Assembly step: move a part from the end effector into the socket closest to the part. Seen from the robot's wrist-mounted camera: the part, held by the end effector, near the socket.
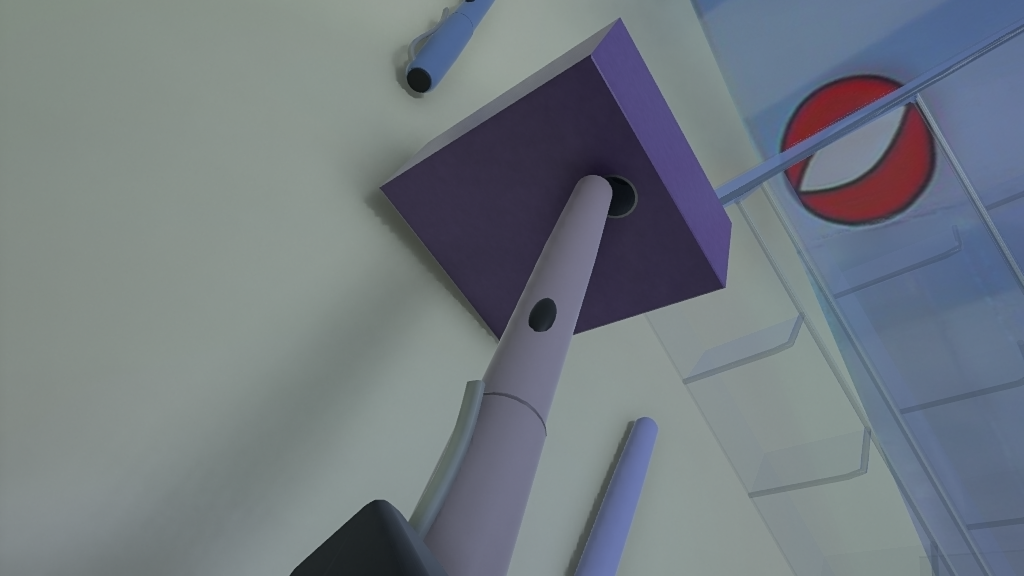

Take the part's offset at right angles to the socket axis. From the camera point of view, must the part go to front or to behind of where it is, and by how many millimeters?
To behind, 1.5 mm

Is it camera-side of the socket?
Yes.

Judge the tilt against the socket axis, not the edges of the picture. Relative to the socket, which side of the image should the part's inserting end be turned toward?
Right

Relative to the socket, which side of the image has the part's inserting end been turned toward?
Left

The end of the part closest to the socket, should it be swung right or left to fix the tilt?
It should be swung right.

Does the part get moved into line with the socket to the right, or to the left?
right

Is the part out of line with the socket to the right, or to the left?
left

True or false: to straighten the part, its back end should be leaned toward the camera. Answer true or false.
false

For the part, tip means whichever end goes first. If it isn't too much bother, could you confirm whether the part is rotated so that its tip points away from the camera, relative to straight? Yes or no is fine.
Yes

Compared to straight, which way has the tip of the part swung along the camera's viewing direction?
Away from the camera
